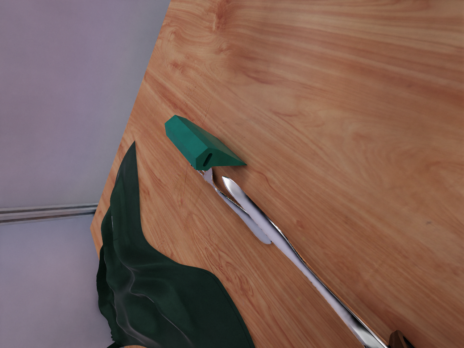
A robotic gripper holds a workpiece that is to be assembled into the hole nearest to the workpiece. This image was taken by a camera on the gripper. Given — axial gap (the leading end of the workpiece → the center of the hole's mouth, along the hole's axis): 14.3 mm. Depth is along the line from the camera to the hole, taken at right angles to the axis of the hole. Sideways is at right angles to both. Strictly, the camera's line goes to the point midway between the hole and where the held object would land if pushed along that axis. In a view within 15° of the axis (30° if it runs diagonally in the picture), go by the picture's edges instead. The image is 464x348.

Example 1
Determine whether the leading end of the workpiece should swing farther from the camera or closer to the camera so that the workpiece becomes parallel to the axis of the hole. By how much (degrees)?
0°

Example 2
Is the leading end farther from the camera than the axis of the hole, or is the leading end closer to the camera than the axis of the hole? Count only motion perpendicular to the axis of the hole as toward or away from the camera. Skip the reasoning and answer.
Farther

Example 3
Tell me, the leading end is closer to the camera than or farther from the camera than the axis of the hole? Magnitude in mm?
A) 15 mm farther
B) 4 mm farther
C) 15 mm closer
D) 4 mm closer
A
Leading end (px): (222, 176)
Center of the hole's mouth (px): (207, 159)
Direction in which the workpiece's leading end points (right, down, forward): [-0.59, -0.62, 0.51]
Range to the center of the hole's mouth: 16.9 cm
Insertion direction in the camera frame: [-0.61, -0.61, 0.51]
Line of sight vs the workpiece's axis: 58°
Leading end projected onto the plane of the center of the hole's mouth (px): (213, 167)
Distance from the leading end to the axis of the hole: 15 mm
